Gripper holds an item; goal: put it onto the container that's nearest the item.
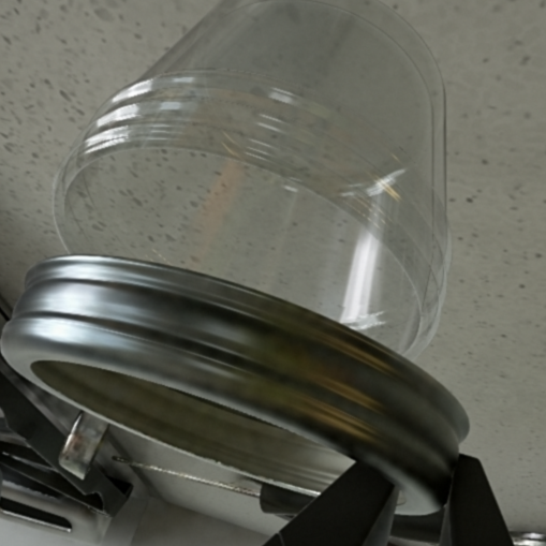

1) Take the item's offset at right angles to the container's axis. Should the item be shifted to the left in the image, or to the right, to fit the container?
It should be shifted to the left.

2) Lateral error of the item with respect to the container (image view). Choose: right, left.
Right

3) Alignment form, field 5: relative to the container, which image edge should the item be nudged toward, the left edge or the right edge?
Left edge

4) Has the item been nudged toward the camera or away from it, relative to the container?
Away from it

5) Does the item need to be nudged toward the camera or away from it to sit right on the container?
Toward it

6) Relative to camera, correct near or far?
Near

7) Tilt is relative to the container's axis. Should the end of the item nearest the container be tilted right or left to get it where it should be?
right

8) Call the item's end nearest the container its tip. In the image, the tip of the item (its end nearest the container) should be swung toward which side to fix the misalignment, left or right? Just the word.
right

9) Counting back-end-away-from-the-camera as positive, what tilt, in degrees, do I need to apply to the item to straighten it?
-9 degrees

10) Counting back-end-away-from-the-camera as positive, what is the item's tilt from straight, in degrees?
9 degrees
